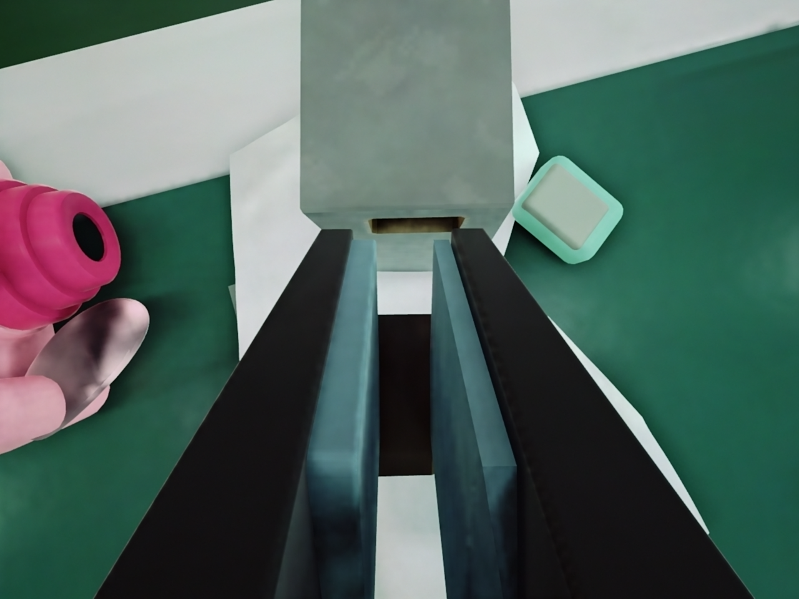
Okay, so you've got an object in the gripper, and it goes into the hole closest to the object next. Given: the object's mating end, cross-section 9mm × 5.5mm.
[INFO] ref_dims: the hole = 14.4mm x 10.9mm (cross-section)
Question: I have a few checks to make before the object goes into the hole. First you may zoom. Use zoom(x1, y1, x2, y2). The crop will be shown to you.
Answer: zoom(240, 110, 650, 520)
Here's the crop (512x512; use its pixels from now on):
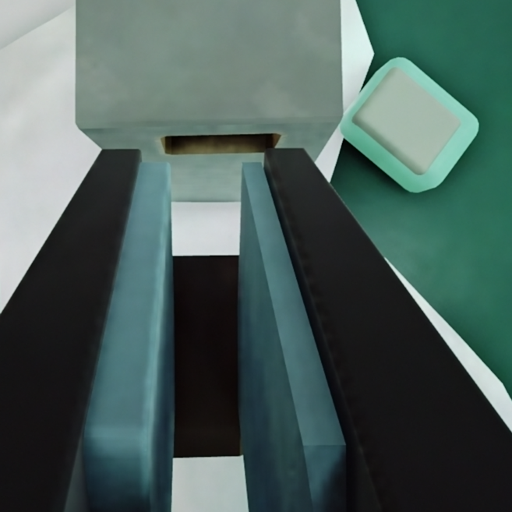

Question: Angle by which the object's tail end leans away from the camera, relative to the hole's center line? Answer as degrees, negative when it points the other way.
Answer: 1

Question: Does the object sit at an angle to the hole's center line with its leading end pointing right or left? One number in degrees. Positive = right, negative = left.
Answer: 0

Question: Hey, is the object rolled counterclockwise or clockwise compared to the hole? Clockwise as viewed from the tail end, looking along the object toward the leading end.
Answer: clockwise

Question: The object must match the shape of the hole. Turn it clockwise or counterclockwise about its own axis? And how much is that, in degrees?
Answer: 7° counterclockwise
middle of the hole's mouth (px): (219, 144)
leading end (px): (203, 255)
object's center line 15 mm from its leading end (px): (205, 382)
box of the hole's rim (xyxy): [153, 133, 282, 155]
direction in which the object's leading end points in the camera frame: [-0.01, -1.00, 0.04]
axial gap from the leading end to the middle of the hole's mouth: 13 mm
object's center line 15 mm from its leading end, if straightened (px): (204, 383)
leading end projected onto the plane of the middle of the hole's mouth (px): (202, 144)
